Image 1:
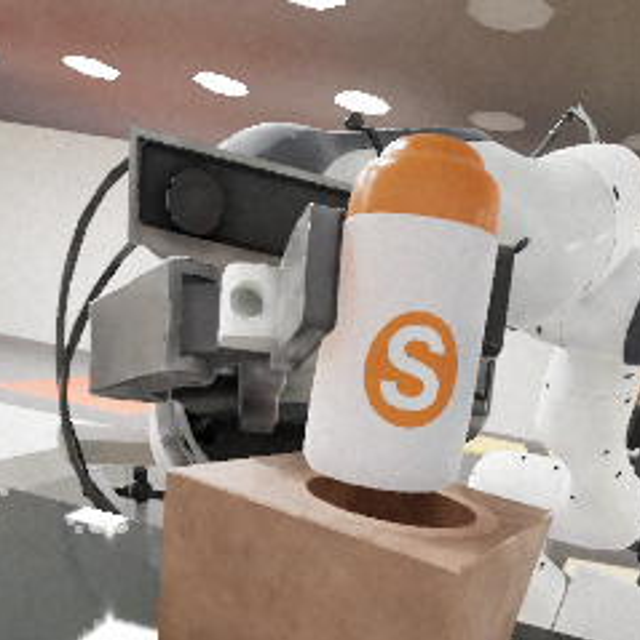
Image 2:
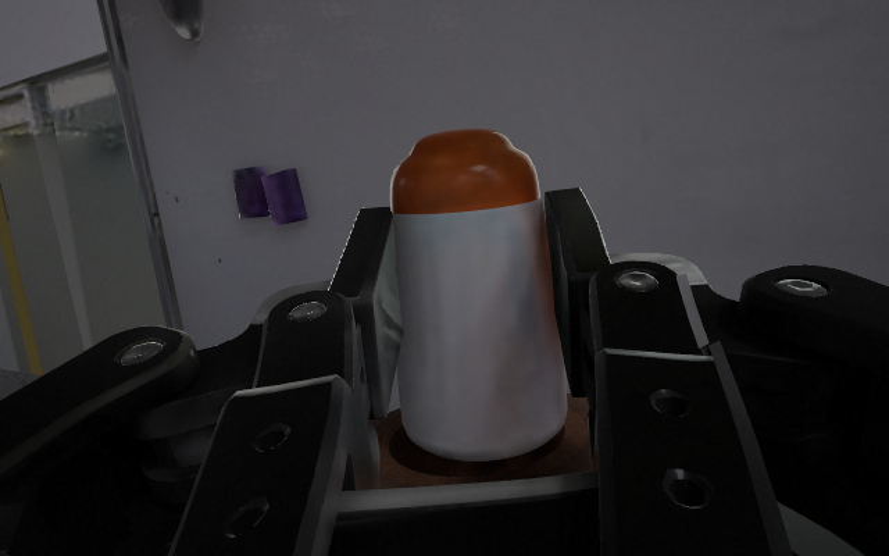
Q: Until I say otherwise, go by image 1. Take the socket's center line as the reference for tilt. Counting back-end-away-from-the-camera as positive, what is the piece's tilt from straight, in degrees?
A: 2 degrees
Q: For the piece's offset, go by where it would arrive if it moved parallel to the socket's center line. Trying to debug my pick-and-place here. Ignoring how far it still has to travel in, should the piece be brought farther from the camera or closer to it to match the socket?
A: Closer
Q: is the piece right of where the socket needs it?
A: no
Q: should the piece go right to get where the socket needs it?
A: yes
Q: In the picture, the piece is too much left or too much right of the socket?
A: Too much left
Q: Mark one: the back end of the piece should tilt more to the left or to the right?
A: right
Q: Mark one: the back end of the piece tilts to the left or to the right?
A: left
